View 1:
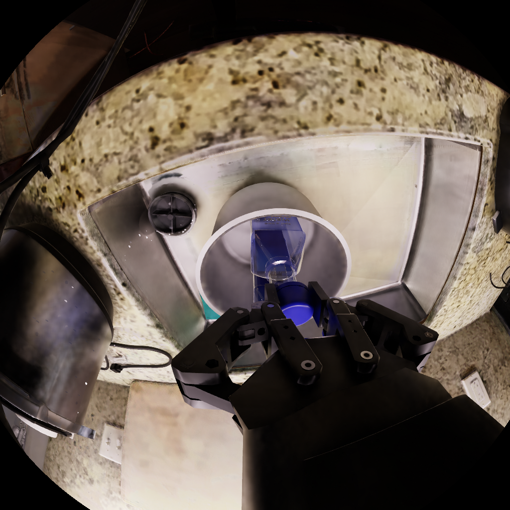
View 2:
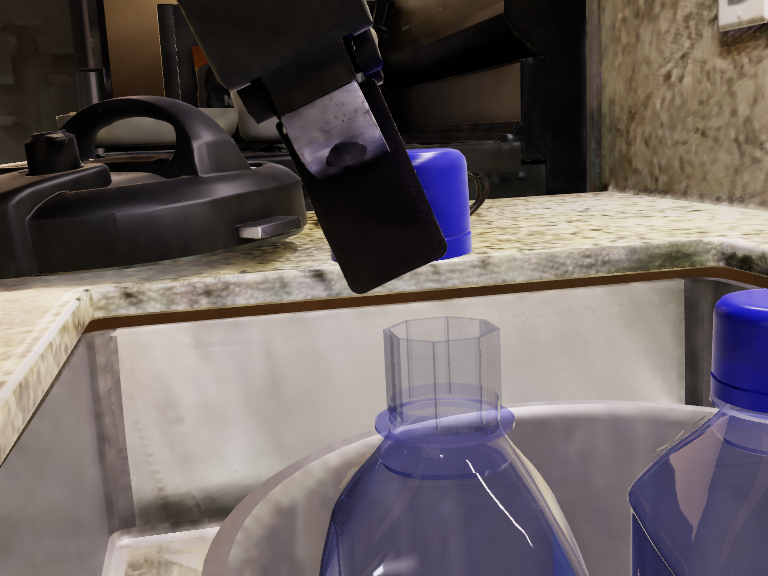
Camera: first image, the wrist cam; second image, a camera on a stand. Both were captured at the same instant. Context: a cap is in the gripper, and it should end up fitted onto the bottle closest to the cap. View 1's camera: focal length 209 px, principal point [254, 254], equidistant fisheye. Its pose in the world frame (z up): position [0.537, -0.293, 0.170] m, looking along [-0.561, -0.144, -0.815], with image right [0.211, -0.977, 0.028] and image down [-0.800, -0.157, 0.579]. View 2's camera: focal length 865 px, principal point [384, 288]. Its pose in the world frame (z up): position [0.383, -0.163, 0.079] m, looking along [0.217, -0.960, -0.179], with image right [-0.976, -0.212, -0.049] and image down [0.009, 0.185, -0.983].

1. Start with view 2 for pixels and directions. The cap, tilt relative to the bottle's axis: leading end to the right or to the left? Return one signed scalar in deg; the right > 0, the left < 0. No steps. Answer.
1.1
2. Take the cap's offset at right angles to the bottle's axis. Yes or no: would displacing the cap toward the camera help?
Yes
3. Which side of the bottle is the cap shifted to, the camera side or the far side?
The far side, 2.3 mm.
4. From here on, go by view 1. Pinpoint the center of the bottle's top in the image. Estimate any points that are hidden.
[284, 288]
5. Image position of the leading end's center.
[290, 295]
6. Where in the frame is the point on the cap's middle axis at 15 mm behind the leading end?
[293, 309]
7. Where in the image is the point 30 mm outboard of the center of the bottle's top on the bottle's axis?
[288, 313]
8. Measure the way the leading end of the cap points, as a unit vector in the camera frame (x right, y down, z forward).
[-0.03, -0.56, 0.83]
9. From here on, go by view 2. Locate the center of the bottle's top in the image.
[440, 328]
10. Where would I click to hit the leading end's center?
[401, 253]
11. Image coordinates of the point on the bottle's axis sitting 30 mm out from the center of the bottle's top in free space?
[435, 194]
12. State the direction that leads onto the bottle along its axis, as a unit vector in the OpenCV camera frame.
[0.05, 0.98, 0.18]
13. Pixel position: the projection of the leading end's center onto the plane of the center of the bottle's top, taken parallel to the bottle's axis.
[404, 327]
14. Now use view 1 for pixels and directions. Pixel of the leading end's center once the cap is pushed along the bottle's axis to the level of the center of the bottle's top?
[287, 281]
